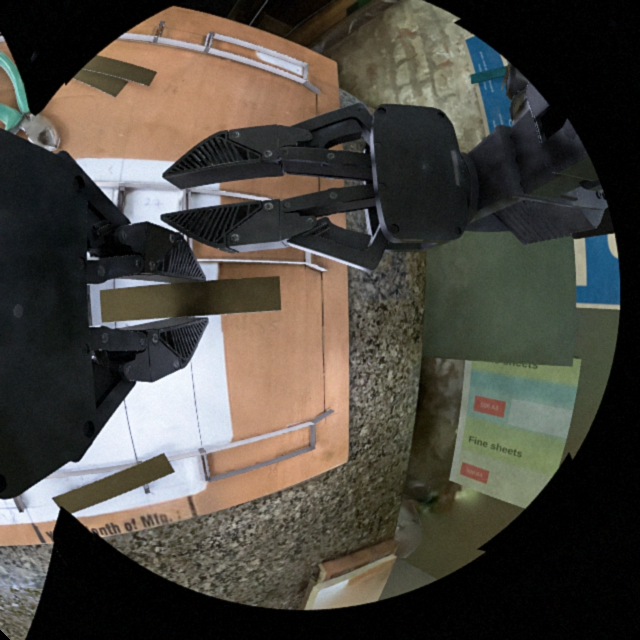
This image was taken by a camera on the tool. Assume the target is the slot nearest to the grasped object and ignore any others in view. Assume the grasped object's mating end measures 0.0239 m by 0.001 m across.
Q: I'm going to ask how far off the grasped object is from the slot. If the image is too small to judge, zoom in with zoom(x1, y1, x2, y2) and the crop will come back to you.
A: zoom(20, 190, 200, 370)
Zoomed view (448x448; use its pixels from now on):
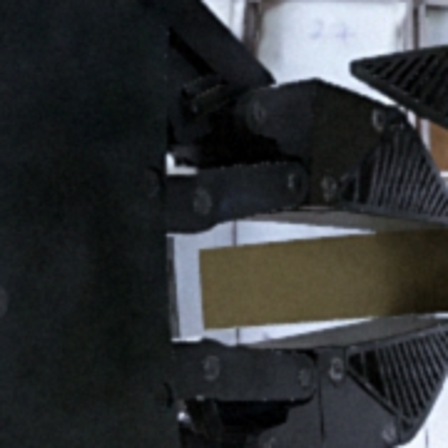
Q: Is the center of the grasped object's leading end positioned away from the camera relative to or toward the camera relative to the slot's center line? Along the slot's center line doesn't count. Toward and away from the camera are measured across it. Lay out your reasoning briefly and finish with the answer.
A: Leading end at [200, 290], slot at [172, 300]
Gap along the axis ≈ 13.7 mm
Pushed straight in, it lands at [163, 294]
Its miss has a component of 9.1 px toward the camera
Scale that way ≈ 1.52 px/mm
Offset = 9.1 / 1.52 = 6.0 mm
Final answer: toward
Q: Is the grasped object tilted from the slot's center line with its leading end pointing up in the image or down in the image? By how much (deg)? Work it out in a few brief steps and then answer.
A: Leading end at [200, 290]
50 mm back along its center line: [354, 277]
If it were straight, that would be at [355, 277]
The difference has a component of 0.1 px down in the image
At about 3.62 px/mm, that's 0.1 / 3.62 = 0.0 mm
Its back end leans asin(0.0 / 50) = 0° that way
Final answer: 0°
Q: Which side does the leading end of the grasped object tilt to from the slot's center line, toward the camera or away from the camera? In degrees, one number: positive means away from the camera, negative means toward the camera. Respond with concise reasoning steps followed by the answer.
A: If it were straight, the grasped object would be seen about 63° from end-on
It's seen about 61° from end-on
Its back end leans 63 - 61 = 2° toward the camera, so its leading end points away from the camera
Final answer: 2
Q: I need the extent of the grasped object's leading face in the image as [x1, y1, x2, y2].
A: [198, 249, 204, 331]
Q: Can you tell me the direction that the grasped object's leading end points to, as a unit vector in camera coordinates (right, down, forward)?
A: [-0.98, 0.07, -0.21]
